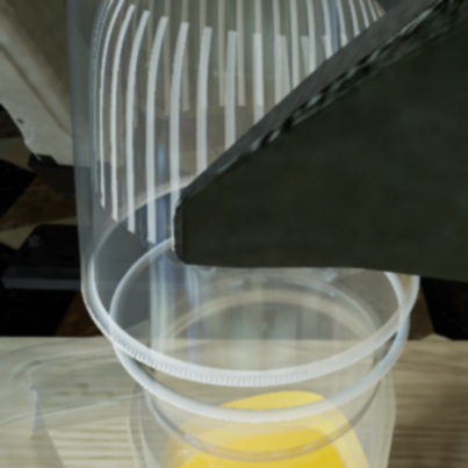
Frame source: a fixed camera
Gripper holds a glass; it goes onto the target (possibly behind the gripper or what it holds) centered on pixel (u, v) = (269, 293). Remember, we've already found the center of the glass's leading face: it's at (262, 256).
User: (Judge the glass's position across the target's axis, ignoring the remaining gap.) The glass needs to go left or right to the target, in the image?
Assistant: Right

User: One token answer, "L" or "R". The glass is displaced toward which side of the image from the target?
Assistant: L

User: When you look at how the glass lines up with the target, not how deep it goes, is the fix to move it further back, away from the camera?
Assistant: No

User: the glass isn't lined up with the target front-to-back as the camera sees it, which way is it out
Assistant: back, away from the camera

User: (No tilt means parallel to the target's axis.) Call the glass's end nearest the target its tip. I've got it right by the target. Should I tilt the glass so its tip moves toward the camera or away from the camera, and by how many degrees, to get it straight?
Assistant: Tip toward the camera, 2°

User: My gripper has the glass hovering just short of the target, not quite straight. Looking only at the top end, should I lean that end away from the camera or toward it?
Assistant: Away from the camera.
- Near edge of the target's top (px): (270, 419)
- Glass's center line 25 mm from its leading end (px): (261, 177)
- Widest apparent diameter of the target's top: 304 px
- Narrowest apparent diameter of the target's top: 202 px
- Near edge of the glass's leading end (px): (261, 388)
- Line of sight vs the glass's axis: 50 deg
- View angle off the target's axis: 48 deg
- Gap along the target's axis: 2.5 mm
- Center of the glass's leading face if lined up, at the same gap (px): (269, 286)
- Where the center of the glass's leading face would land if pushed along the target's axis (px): (262, 263)
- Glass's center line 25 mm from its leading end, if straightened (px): (262, 175)
